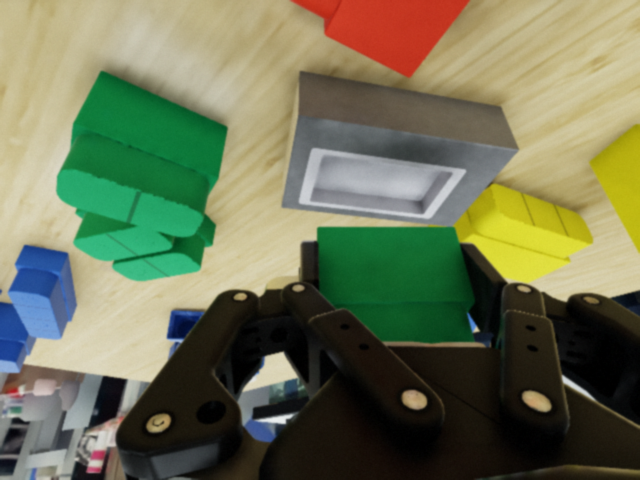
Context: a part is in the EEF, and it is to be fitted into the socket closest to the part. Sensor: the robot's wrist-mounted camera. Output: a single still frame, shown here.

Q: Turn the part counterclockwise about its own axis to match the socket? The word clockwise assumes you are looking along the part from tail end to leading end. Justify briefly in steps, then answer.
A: Across its leading end, its midline runs from (316, 246) to (445, 246)
Matched to the socket, that would run from (317, 239) to (441, 253)
So it's rolled about 10° counterclockwise
=> No

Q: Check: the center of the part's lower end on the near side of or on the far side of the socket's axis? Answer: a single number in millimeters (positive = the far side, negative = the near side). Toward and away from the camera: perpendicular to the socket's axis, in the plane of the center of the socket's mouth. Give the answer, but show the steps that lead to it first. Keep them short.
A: Leading end at (381, 246), socket at (378, 187)
Gap along the axis ≈ 35.7 mm
Pushed straight in, it lands at (374, 190)
Its miss has a component of 1.8 px to the far side
Scale that way ≈ 1.21 px/mm
Offset = 1.8 / 1.21 = 1.5 mm
=> 1.5

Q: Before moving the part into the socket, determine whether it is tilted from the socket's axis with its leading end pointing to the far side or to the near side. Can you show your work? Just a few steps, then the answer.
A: Leading end at (381, 246)
30 mm back along its center line: (389, 302)
If it were straight, that would be at (388, 304)
The difference has a component of 1.7 px to the near side
At about 0.89 px/mm, that's 1.7 / 0.89 = 1.9 mm
Its tail end leans asin(1.9 / 30) = 4° that way, so its leading end points to the far side
=> Far side

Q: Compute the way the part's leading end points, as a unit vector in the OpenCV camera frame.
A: [-0.01, -0.80, 0.60]
